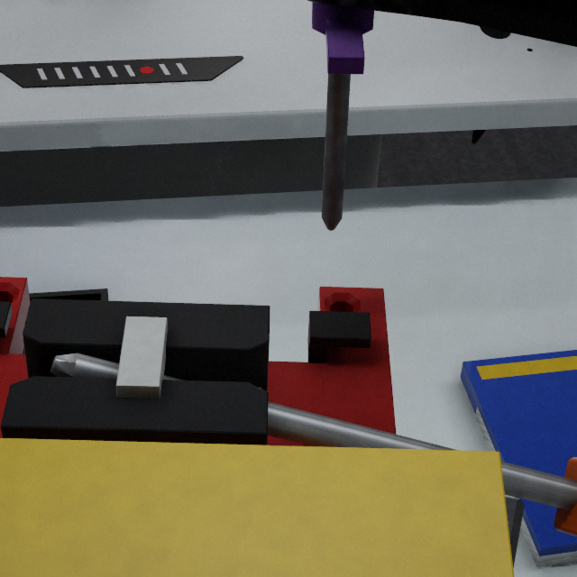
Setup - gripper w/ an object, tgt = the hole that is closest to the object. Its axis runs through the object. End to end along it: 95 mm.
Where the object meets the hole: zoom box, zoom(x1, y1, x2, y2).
zoom(250, 140, 500, 390)
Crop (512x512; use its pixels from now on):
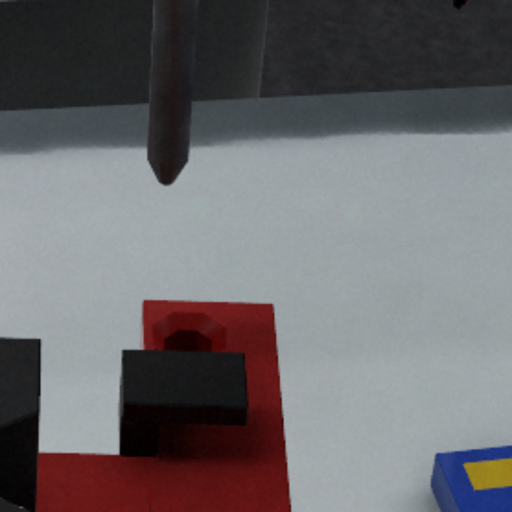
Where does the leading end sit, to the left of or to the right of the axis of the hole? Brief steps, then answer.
Leading end at (166, 182), hole at (189, 336)
Gap along the axis ≈ 28.2 mm
Pushed straight in, it lands at (155, 326)
Its miss has a component of 34.7 px to the left
Scale that way ≈ 6.49 px/mm
Offset = 34.7 / 6.49 = 5.3 mm
Final answer: left
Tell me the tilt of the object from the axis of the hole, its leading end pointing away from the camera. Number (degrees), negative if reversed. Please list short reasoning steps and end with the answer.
If it were straight, the object would be seen about 52° from end-on
It's seen about 52° from end-on
Its rear end leans 52 - 52 = 0°
Final answer: 0
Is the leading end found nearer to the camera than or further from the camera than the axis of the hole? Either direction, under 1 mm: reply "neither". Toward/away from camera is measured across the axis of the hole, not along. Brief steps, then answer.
Leading end at (166, 182), hole at (189, 336)
Gap along the axis ≈ 28.2 mm
Pushed straight in, it lands at (155, 326)
Its miss has a component of 7.0 px further from the camera
Scale that way ≈ 4.25 px/mm
Offset = 7.0 / 4.25 = 1.6 mm
Final answer: further
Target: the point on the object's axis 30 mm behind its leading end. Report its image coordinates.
(175, 12)
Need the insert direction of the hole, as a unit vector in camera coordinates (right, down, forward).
[-0.04, 0.76, 0.65]
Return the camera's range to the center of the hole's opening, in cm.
39.8 cm
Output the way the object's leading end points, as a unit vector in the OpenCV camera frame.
[-0.02, 0.76, 0.65]
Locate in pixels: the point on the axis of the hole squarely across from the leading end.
(201, 191)
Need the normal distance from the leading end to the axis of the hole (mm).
5.6 mm
